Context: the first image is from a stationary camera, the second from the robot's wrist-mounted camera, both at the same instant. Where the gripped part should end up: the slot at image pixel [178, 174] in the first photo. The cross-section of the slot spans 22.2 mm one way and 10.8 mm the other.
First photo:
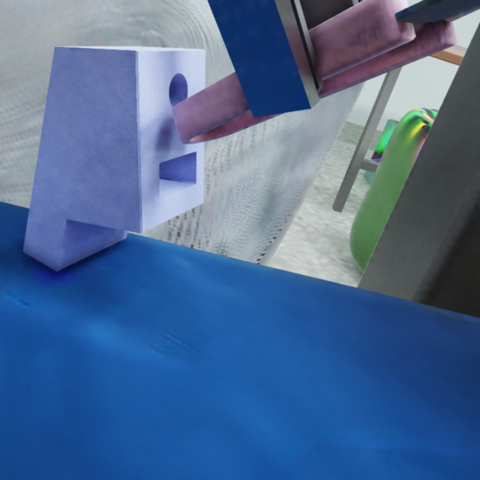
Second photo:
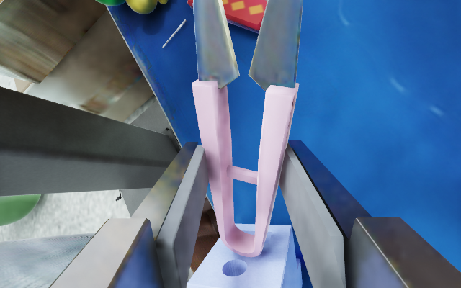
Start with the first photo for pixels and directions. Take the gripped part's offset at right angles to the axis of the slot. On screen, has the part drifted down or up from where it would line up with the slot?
Up

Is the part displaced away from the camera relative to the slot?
No

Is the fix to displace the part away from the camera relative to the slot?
Yes

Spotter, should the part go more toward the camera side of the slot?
No

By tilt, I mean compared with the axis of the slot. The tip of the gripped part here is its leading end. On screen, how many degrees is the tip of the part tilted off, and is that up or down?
20°, down

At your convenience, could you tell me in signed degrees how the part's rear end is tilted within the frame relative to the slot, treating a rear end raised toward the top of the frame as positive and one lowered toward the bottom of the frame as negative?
+20°

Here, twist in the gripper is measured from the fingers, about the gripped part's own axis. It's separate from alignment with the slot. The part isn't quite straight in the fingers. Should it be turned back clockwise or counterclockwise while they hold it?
It should be turned back counterclockwise, 22 degrees.

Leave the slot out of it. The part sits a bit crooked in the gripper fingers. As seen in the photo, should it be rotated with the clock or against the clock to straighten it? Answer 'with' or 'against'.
against

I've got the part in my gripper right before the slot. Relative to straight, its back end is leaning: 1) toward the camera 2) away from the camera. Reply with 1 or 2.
1

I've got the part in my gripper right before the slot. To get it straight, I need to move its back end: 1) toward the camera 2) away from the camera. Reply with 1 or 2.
2

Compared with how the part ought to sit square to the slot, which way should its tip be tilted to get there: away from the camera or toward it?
Toward it

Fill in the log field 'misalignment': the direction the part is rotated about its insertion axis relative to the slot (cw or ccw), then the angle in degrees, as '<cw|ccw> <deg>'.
cw 5

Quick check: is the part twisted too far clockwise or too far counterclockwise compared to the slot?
clockwise
